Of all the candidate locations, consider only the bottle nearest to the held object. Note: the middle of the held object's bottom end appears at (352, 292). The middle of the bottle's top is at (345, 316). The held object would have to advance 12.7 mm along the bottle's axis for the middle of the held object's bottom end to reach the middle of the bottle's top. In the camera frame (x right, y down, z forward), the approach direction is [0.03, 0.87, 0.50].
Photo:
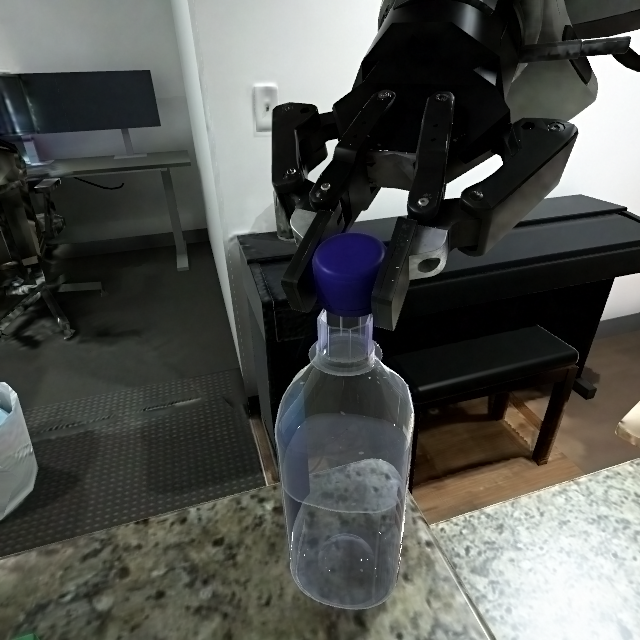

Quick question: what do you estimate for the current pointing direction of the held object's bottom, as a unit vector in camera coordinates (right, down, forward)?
[0.10, 0.68, 0.72]

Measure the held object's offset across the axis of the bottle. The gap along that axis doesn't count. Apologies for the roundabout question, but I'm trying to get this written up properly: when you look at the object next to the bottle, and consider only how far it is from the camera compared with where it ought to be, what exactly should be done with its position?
Move it farther from the camera

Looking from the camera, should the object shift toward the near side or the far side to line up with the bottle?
Far side

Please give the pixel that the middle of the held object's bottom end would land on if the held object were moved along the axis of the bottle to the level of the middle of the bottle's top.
(352, 319)

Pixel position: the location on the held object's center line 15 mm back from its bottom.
(350, 263)

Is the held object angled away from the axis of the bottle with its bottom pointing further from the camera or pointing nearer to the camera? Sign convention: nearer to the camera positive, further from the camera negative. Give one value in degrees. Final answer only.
-17

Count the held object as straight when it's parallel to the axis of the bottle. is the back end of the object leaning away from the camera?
no

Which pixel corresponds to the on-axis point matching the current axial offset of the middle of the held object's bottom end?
(345, 289)

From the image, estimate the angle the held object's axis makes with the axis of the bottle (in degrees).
17°
